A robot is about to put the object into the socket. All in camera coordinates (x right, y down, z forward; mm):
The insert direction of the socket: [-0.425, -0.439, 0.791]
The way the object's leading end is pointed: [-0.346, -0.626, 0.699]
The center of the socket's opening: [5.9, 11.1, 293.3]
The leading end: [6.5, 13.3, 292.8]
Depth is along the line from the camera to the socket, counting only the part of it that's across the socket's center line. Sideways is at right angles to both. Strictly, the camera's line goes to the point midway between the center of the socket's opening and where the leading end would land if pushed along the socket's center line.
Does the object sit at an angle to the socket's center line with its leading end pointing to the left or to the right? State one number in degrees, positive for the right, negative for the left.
10.6

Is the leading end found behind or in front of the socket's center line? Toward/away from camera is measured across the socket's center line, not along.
behind

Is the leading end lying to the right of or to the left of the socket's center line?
left

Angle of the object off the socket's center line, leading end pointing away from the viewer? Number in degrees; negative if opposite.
-7.2
